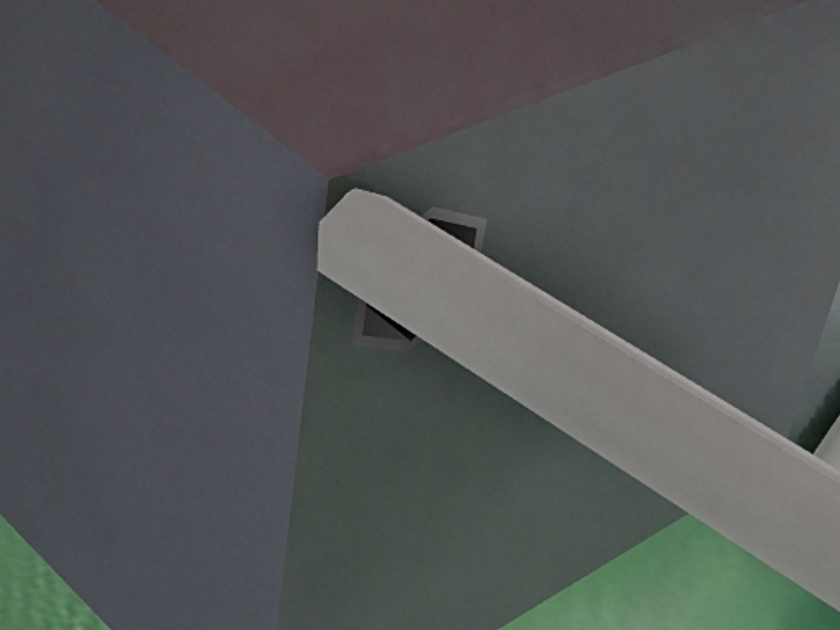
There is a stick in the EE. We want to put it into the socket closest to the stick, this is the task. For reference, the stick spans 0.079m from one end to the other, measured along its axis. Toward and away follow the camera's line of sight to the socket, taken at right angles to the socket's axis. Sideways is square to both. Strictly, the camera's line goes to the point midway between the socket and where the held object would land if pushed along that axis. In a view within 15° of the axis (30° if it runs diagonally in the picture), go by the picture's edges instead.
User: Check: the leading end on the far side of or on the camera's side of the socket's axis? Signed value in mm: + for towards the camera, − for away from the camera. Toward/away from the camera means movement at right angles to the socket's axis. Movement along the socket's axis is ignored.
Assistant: 9
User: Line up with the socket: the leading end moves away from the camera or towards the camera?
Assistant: Away
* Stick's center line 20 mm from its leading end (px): [734, 473]
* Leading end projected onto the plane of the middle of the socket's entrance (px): [321, 209]
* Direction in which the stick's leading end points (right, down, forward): [-0.72, -0.46, 0.51]
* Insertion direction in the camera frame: [-0.69, -0.54, 0.49]
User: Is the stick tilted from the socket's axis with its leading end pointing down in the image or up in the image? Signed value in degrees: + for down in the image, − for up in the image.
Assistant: 4.7
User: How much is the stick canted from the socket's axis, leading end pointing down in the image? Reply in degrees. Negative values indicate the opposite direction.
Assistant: 4.7
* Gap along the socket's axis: 2 mm
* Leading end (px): [345, 229]
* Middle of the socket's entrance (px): [420, 281]
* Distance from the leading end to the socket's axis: 9 mm
